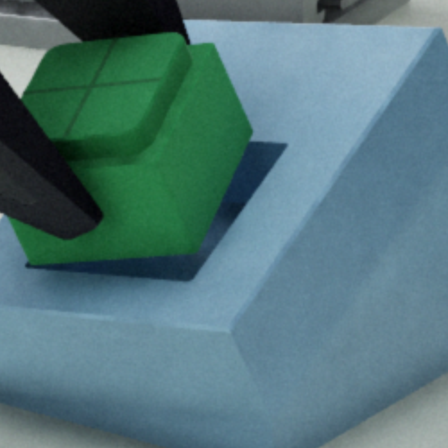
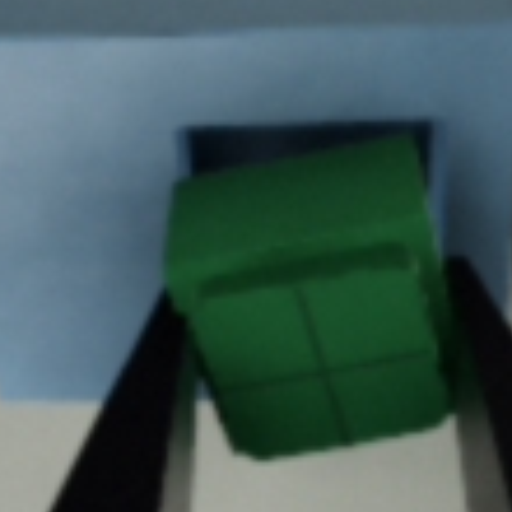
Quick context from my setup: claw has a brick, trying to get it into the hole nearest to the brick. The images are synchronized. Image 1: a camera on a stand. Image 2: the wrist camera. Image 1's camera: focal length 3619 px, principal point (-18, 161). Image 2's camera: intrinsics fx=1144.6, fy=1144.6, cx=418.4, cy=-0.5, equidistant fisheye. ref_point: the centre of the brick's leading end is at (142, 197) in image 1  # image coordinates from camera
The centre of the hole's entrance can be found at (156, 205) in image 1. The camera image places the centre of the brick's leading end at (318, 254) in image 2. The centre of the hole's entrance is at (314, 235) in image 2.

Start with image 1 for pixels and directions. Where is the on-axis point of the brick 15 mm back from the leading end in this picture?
(110, 128)
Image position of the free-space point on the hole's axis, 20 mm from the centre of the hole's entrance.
(112, 113)
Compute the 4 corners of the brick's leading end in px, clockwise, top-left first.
(90, 144), (254, 129), (197, 253), (28, 265)
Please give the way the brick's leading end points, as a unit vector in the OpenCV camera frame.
[0.38, 0.76, 0.52]
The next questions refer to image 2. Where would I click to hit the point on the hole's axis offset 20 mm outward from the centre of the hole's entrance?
(319, 329)
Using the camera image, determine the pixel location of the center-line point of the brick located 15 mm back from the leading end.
(322, 324)
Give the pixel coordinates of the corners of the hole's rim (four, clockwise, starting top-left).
(173, 127), (446, 117), (439, 328), (196, 338)
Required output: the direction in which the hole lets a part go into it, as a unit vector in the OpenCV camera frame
[-0.11, -0.39, 0.91]
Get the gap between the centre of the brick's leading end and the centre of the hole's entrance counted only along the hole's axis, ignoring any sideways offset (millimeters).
2 mm
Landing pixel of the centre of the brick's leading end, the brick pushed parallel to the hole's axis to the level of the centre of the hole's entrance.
(317, 246)
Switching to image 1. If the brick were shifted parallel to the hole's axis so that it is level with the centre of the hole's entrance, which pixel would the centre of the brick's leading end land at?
(146, 206)
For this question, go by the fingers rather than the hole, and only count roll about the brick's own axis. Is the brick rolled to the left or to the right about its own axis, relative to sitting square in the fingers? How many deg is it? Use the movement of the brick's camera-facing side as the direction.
right, 13°
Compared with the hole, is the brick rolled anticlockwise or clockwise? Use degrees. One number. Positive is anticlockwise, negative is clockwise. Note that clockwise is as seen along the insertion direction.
11
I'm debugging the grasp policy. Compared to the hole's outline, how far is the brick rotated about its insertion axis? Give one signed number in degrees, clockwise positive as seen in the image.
-11°
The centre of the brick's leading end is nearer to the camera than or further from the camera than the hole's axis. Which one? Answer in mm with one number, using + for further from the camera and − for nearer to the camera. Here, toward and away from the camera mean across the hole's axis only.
1
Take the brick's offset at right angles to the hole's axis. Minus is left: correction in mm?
2 mm
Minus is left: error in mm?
-2 mm
